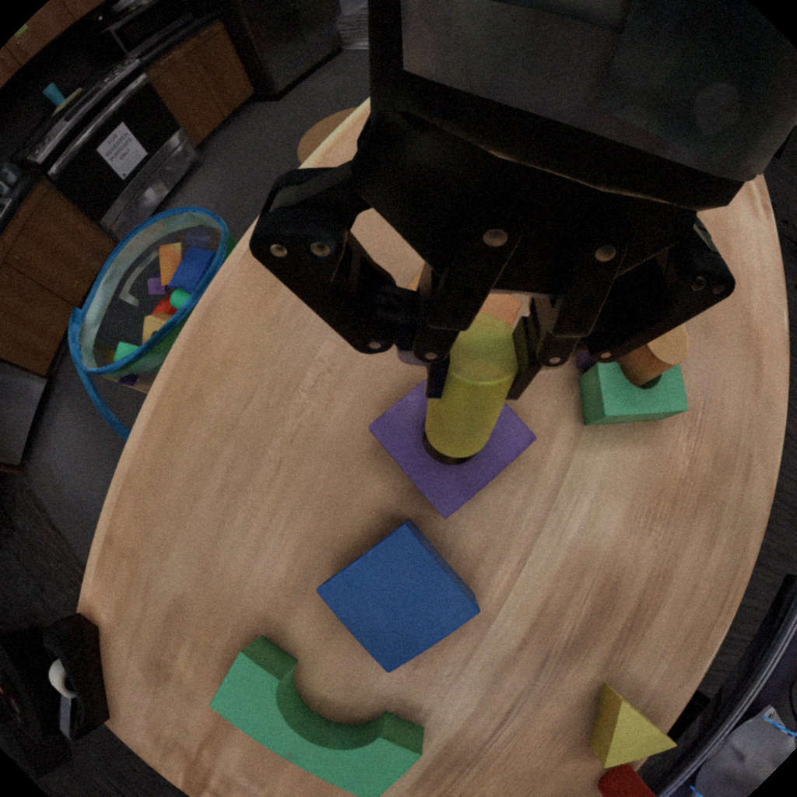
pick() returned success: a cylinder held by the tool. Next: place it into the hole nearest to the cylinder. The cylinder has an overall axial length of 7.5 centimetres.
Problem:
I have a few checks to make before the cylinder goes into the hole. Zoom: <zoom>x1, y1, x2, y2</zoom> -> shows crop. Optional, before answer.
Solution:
<zoom>370, 310, 550, 490</zoom>
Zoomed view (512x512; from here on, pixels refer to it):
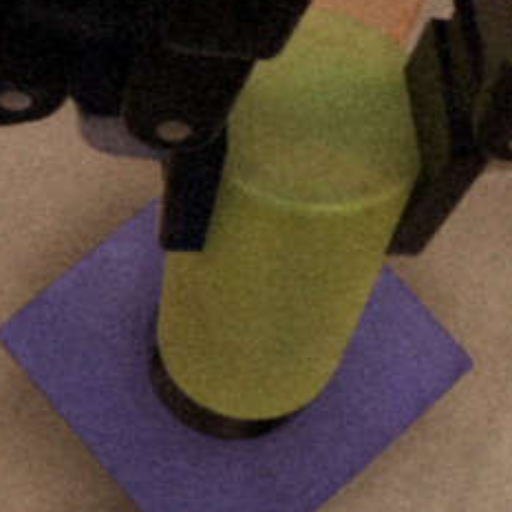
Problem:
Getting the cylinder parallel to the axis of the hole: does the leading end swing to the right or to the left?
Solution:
right
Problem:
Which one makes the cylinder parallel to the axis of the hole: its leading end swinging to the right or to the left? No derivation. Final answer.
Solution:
right
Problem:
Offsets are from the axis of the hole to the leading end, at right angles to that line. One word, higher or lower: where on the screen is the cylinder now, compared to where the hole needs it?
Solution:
higher
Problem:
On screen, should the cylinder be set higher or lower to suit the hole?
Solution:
lower
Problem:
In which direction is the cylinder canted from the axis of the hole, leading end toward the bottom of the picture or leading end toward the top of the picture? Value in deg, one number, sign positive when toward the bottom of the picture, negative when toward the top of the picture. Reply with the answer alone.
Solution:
17.8
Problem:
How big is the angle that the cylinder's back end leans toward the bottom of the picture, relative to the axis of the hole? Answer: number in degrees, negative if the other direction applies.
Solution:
-17.8
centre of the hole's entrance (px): [235, 349]
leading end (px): [249, 335]
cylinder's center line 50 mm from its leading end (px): [287, 197]
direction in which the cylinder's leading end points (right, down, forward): [0.01, 0.52, 0.85]
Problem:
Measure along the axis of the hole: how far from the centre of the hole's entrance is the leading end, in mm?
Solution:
Unclear from nearly end-on: probably 7 to 31 mm. A look from the side would settle it.
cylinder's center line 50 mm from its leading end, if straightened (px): [266, 286]
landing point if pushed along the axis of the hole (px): [246, 342]
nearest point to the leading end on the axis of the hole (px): [237, 342]
